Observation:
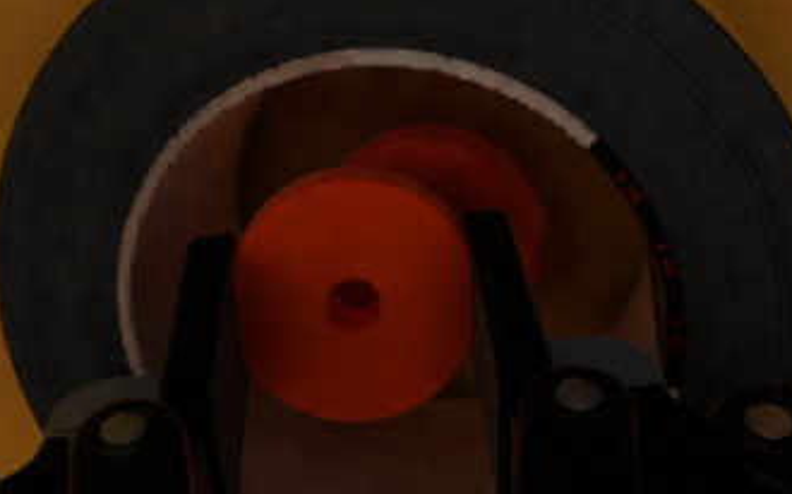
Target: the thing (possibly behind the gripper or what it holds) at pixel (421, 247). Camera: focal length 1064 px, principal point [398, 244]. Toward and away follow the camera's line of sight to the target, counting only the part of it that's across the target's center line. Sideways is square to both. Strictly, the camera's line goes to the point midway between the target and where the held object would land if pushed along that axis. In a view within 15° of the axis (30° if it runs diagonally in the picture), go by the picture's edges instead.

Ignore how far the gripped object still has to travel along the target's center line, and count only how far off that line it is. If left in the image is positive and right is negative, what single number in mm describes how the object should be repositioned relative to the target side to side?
-7 mm

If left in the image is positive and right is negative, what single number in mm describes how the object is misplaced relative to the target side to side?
+7 mm

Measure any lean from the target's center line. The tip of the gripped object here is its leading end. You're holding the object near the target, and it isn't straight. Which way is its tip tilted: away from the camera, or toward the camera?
away

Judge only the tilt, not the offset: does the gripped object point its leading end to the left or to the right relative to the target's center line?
left

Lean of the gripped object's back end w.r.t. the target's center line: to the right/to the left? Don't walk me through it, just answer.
right

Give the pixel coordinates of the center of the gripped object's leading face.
[355, 283]

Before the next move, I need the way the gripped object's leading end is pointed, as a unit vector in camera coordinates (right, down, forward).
[-0.03, -0.27, 0.96]

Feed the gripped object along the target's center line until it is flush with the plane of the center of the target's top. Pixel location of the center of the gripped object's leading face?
[376, 243]

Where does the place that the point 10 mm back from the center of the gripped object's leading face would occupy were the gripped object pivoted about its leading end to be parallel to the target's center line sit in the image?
[340, 312]
